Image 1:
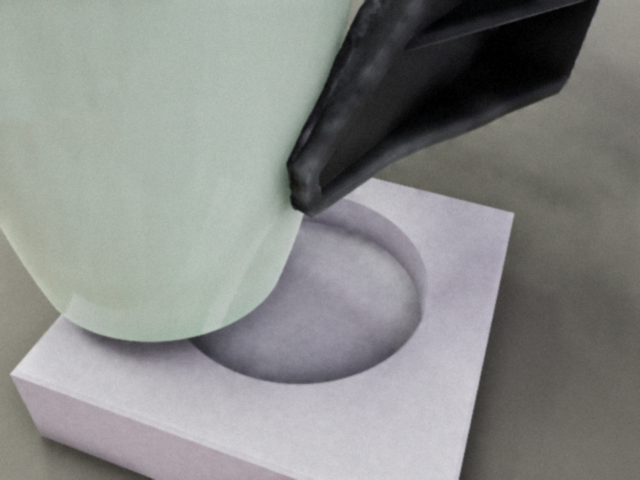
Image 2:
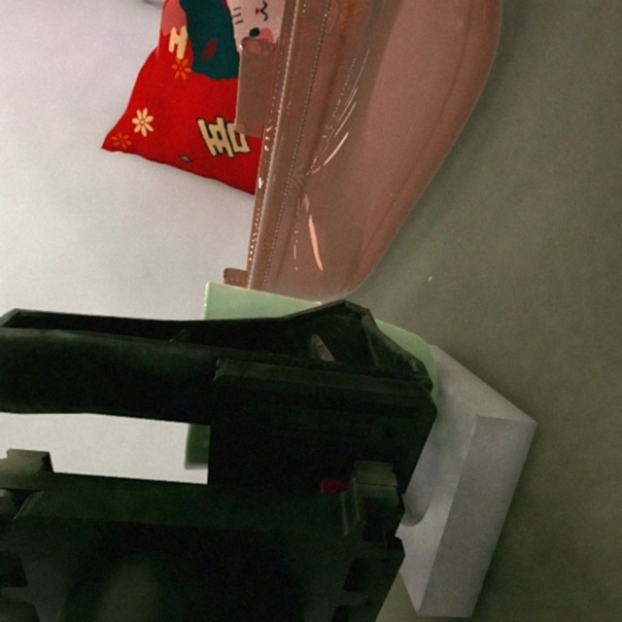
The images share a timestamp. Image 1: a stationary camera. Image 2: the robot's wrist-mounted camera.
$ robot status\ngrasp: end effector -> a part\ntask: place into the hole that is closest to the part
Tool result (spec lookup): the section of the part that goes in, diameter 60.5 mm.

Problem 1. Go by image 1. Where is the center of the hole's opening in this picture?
(299, 273)
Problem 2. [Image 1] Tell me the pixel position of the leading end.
(166, 256)
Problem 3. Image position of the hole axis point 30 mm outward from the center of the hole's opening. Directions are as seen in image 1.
(301, 174)
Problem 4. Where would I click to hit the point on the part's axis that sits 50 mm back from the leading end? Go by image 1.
(146, 55)
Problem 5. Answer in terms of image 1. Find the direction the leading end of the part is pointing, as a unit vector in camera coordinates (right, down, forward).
[-0.08, 0.77, 0.63]
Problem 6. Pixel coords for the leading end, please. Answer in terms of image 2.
(408, 390)
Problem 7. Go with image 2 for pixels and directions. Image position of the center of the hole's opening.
(406, 455)
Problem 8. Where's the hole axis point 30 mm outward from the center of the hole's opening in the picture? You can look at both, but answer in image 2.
(347, 449)
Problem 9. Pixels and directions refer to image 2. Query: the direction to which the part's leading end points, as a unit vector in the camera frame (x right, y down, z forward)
[0.96, 0.13, 0.25]
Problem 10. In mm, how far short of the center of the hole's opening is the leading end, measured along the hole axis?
3.0 mm
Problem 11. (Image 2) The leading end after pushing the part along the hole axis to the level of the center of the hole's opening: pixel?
(414, 390)
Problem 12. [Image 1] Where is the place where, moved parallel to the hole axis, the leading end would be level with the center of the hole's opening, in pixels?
(168, 265)
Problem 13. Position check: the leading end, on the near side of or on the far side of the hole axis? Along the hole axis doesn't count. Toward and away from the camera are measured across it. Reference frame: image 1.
Far side
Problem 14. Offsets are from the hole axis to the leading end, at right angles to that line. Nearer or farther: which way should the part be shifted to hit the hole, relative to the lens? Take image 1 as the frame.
Nearer
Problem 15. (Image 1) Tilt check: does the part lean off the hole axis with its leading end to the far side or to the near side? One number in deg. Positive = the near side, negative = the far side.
4
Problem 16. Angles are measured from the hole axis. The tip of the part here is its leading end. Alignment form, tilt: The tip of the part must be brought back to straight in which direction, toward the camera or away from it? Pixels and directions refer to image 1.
The tip must be brought back 4° away from the camera.
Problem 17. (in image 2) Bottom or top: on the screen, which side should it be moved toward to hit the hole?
bottom
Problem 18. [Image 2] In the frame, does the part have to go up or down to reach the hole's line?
It has to go down in the frame.
